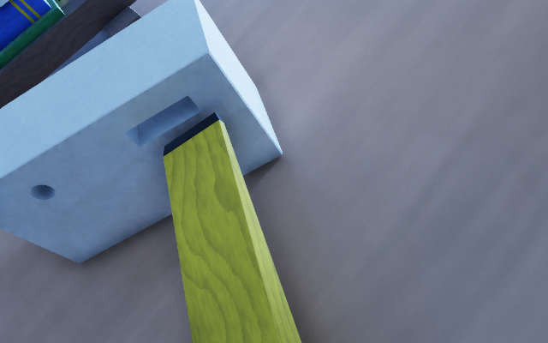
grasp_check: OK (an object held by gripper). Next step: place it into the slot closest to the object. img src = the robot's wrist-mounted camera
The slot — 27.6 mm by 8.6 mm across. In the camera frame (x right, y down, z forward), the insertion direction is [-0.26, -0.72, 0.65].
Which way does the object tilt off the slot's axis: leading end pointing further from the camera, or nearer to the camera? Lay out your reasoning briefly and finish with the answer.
If it were straight, the object would be seen about 41° from end-on
It's seen about 52° from end-on
Its rear end leans 52 - 41 = 11° further from the camera, so its leading end points nearer to the camera
=> nearer
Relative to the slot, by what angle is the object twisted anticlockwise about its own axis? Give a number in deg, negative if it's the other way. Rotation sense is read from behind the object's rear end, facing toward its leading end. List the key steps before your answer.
Across its leading end, its midline runs from [165, 146] to [216, 111]
Matched to the slot, that would run from [162, 144] to [219, 114]
So it's rolled about 8° anticlockwise
=> 8
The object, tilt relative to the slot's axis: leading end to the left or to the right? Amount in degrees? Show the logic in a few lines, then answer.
Leading end at [190, 129]
50 mm back along its center line: [223, 259]
If it were straight, that would be at [212, 246]
The difference has a component of 11.0 px to the right
At about 3.53 px/mm, that's 11.0 / 3.53 = 3.1 mm
Its rear end leans asin(3.1 / 50) = 4° that way, so its leading end points to the left
=> left, 4°
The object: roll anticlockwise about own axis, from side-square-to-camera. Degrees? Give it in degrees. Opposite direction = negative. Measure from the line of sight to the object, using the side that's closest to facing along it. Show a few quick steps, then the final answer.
Across its leading end, its midline runs from [165, 146] to [216, 111]
Square to the camera, that would run from [156, 137] to [223, 121]
So it's rolled about 32° anticlockwise
=> 32
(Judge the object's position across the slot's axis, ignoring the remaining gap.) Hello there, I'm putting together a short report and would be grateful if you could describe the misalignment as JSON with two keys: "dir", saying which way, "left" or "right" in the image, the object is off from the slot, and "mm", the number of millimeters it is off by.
{"dir": "right", "mm": 9.1}
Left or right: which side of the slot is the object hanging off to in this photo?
right
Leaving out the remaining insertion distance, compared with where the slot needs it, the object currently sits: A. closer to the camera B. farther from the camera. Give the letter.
B
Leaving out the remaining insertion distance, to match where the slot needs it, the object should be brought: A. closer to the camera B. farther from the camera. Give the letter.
A
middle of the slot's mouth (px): [162, 122]
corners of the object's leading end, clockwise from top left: [163, 145], [214, 110], [217, 112], [166, 147]
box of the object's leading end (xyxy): [163, 110, 217, 147]
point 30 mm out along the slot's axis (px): [170, 183]
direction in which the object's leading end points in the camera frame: [-0.30, -0.82, 0.48]
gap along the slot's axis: 5.0 mm
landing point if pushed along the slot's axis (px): [188, 120]
